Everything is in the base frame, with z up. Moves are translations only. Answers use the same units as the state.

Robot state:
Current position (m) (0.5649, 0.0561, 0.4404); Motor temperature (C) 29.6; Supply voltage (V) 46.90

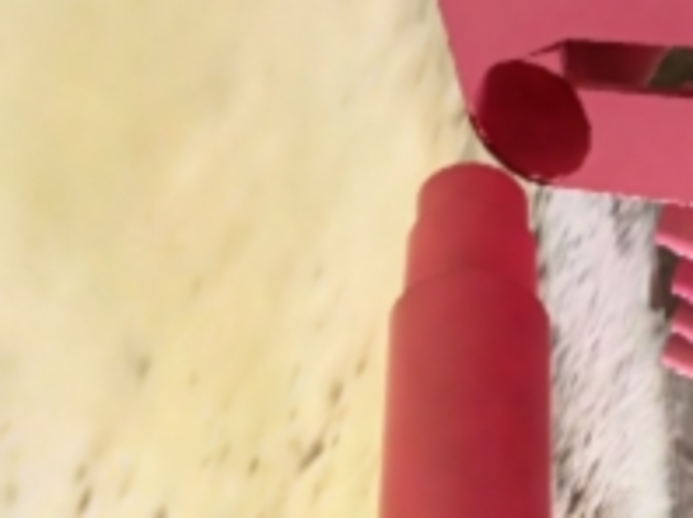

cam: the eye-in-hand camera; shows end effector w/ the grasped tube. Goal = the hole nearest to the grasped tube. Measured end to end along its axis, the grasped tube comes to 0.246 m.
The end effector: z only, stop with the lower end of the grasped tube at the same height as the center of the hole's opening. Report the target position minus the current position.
(0.0000, 0.0000, -0.0212)
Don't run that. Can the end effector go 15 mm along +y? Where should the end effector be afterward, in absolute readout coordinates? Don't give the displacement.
(0.5649, 0.0711, 0.4404)
